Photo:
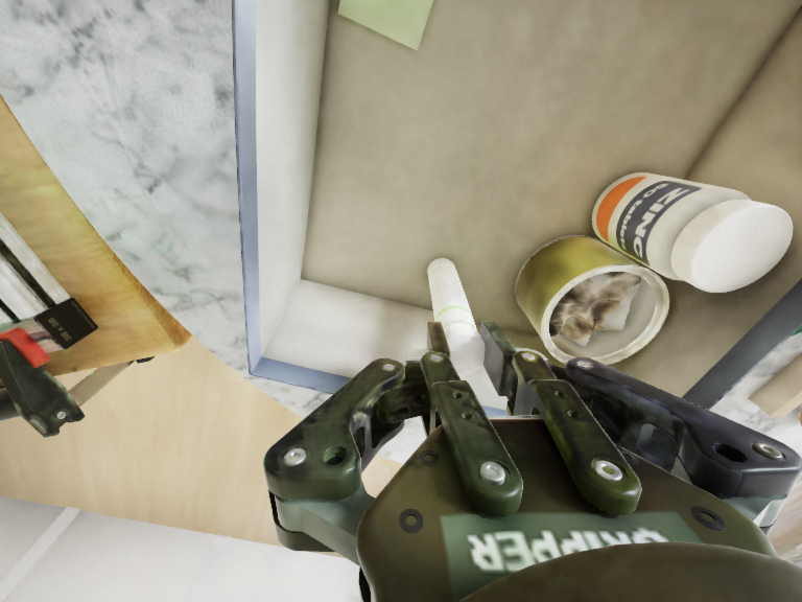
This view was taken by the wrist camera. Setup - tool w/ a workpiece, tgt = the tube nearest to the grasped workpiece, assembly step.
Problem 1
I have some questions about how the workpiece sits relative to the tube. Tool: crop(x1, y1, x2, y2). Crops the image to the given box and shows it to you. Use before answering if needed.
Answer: crop(380, 280, 490, 390)
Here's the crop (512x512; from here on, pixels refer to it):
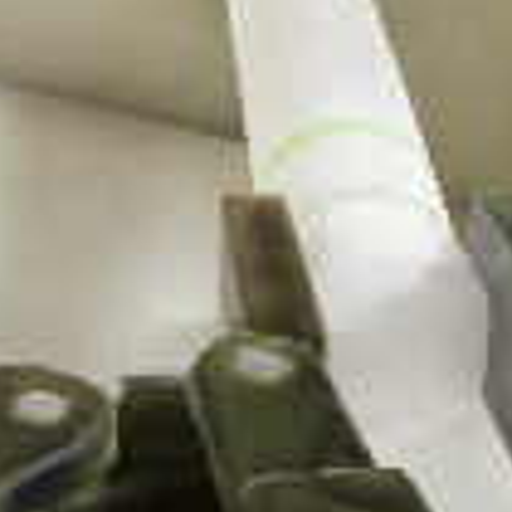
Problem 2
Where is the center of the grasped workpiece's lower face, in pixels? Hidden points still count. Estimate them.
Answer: (366, 295)
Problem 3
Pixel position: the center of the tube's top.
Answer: (360, 261)
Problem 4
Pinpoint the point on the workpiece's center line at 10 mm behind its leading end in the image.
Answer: (380, 330)
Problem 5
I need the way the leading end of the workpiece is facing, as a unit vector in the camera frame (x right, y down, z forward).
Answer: [0.01, -0.27, 0.96]
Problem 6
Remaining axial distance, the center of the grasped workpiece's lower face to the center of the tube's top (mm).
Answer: 11 mm
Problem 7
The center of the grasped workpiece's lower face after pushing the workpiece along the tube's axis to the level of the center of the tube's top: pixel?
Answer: (353, 243)
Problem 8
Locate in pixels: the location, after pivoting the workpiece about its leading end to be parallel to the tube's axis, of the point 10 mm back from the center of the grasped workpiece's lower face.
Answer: (379, 349)
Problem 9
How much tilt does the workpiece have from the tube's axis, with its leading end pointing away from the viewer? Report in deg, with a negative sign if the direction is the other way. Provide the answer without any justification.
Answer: 13
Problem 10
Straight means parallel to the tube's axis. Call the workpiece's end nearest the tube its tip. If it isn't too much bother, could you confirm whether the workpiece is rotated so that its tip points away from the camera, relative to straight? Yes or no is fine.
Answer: Yes
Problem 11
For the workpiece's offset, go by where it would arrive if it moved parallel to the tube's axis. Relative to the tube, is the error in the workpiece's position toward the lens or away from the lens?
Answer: Toward the lens
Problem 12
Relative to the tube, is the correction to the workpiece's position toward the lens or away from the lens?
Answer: Away from the lens
